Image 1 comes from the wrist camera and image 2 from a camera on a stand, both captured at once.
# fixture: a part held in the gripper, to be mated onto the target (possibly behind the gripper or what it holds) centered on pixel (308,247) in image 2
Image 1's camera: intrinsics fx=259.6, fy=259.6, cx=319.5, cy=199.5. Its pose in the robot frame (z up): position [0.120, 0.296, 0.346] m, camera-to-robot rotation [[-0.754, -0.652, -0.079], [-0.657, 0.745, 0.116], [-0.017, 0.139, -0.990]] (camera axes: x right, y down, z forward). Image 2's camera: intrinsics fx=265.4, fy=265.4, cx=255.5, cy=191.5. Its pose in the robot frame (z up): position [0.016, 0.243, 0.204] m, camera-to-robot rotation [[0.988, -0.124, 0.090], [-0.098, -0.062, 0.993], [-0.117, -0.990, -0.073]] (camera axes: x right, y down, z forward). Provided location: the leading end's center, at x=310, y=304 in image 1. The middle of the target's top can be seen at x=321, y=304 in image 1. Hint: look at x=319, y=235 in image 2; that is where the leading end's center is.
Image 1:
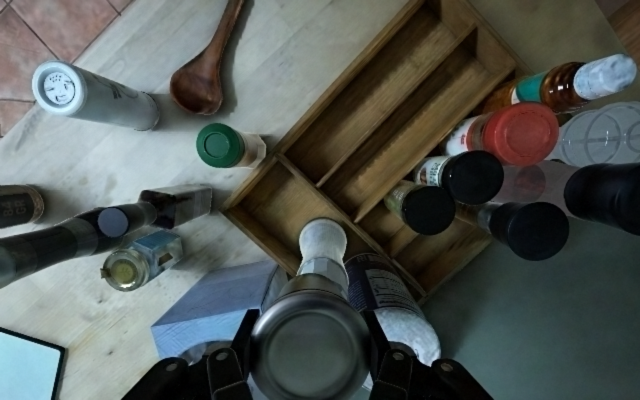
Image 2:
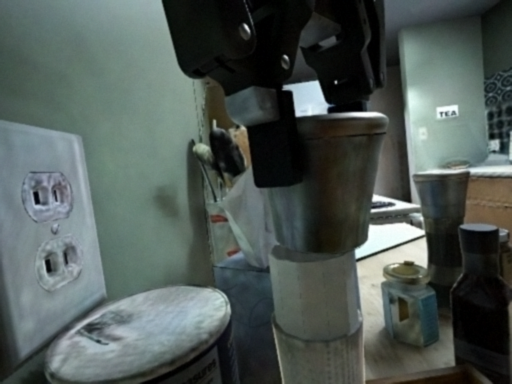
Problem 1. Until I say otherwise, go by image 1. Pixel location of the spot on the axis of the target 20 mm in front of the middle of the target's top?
x=321, y=320
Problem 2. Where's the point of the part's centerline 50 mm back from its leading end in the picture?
x=310, y=344
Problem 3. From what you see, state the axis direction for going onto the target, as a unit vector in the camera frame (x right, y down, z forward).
[0.02, -0.14, 0.99]
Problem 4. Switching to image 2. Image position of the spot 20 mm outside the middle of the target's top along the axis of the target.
x=304, y=210
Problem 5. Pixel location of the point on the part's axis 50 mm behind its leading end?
x=316, y=142
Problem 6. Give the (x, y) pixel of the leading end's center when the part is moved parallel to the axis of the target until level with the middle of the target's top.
x=320, y=244
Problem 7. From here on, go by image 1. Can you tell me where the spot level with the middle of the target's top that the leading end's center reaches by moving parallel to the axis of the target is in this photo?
x=310, y=301
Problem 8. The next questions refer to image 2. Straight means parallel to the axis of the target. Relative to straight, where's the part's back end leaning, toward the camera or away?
It's leaning toward the camera.
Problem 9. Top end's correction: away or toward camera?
away
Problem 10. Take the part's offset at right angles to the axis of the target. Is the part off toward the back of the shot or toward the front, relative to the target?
Toward the back
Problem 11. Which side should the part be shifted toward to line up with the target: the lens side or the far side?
the lens side
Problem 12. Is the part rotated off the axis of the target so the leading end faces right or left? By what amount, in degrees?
left, 4°
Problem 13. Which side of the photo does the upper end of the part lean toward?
The right.
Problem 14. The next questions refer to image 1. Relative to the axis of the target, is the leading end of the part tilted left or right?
left
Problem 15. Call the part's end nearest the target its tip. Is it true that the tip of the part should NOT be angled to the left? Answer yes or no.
yes
